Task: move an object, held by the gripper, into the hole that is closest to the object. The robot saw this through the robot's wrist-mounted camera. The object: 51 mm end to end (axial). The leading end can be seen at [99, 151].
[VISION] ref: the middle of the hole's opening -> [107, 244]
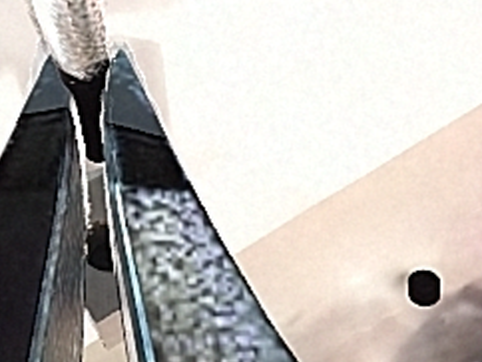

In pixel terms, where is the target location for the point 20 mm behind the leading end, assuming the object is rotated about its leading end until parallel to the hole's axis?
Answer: [82, 74]
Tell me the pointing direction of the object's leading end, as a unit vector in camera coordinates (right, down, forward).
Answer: [-0.03, 0.43, 0.90]
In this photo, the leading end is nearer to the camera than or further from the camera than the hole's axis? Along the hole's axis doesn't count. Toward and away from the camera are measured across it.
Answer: further
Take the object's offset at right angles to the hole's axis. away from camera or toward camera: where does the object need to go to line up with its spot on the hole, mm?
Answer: toward camera, 4.6 mm
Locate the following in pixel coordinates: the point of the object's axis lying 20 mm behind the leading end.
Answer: [81, 73]
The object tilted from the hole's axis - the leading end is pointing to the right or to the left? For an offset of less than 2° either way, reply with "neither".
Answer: neither
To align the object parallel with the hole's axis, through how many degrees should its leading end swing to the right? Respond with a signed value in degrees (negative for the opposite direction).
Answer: -0.3
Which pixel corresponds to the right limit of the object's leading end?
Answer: [113, 147]
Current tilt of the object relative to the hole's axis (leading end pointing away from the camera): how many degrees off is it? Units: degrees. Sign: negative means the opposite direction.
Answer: -0.5
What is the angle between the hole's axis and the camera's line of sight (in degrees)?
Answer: 20.5°
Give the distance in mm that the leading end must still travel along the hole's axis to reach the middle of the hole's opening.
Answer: 27.9 mm
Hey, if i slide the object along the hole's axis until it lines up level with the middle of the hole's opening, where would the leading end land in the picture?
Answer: [113, 219]
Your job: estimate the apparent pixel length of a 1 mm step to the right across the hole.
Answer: 5.4
